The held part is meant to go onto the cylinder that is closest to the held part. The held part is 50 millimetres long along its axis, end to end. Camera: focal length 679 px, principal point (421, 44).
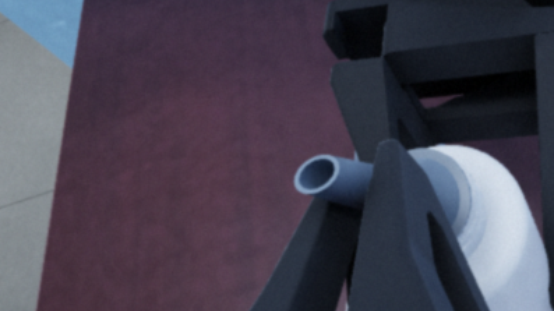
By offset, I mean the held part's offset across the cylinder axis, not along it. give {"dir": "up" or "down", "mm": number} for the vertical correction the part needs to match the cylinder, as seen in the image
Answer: {"dir": "up", "mm": 3.2}
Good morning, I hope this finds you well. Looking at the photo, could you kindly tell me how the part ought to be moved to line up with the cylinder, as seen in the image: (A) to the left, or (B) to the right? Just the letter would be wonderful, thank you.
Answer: A
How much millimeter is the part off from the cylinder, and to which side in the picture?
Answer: 1.8 mm to the right
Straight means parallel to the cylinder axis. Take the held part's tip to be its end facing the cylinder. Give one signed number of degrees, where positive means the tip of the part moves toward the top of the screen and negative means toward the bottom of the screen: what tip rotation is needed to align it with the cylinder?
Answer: -16
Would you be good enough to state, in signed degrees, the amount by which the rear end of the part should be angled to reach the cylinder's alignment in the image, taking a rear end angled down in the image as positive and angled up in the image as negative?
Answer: -16°
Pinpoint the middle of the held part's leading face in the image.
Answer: (421, 200)
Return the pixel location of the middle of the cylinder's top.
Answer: (422, 199)
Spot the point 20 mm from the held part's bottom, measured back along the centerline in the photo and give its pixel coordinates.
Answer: (385, 191)
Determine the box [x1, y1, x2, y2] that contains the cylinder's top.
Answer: [370, 149, 475, 253]
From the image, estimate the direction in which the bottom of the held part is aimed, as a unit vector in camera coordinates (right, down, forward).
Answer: [0.35, 0.29, 0.89]
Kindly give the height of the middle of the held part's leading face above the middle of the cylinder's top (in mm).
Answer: 6.7 mm
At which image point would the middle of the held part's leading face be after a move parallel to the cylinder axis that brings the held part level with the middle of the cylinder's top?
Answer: (429, 211)
